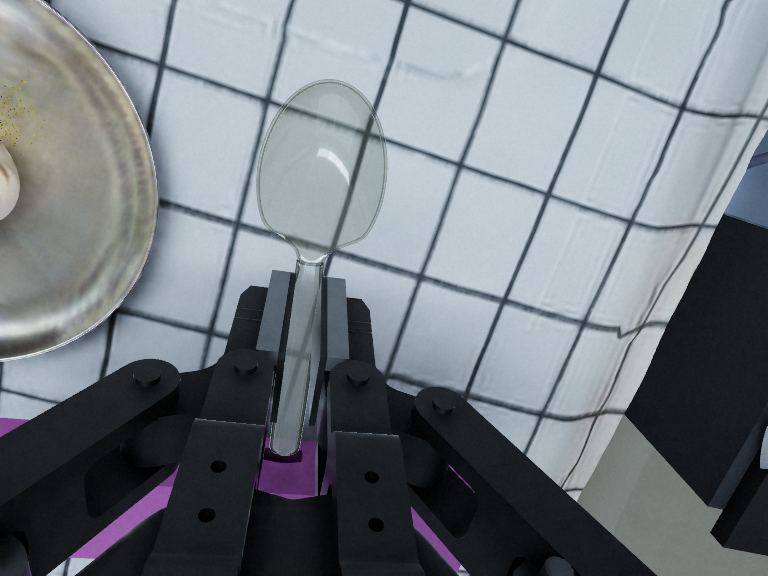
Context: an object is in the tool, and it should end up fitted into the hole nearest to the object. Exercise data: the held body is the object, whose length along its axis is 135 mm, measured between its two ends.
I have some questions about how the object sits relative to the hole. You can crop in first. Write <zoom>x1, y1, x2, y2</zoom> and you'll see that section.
<zoom>210, 370, 320, 480</zoom>
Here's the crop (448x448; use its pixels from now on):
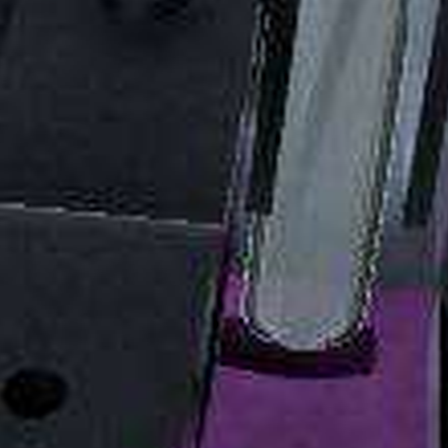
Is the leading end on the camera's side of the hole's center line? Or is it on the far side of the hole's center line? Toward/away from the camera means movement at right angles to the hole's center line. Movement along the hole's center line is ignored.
Camera's side
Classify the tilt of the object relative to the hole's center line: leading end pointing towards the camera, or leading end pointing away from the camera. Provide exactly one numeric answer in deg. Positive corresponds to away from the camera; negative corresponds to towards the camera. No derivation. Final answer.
1
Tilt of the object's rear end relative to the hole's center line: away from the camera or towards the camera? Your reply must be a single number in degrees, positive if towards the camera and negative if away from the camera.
1
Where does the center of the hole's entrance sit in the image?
[295, 349]
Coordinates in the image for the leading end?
[299, 346]
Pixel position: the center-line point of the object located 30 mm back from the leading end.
[329, 117]
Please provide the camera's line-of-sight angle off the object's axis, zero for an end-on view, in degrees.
36 degrees
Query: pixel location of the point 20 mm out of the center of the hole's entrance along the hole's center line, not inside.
[315, 202]
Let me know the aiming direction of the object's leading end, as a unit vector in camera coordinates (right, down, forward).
[-0.18, 0.78, 0.60]
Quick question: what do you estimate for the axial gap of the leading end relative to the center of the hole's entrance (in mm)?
3.4 mm
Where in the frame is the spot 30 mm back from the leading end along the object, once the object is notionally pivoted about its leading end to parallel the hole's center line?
[331, 114]
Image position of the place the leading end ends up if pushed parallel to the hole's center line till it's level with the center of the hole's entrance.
[296, 370]
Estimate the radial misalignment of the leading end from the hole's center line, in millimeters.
2.2 mm
